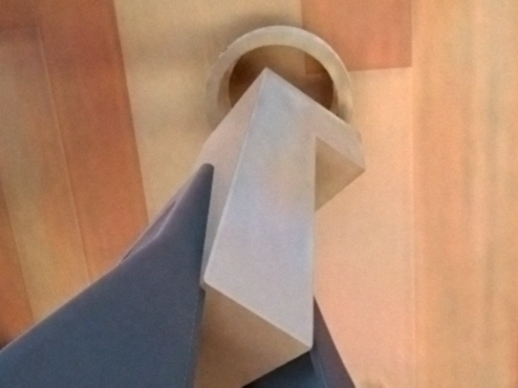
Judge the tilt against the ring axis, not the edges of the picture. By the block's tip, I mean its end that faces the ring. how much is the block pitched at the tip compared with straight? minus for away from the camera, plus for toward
+15°
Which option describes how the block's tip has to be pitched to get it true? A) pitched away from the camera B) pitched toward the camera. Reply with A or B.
A
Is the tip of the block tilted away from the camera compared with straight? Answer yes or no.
no
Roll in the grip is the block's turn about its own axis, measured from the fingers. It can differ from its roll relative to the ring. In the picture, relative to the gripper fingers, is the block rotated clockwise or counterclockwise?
It's rotated counterclockwise.
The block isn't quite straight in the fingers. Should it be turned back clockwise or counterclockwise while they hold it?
It should be turned back clockwise, 6 degrees.
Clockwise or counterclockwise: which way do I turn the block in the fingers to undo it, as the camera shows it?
clockwise
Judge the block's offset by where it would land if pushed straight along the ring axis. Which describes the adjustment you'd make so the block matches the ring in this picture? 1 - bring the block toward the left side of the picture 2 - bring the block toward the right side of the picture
1
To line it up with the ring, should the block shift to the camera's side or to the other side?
the camera's side
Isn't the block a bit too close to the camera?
No
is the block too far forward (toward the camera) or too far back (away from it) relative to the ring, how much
too far back, 7.1 mm
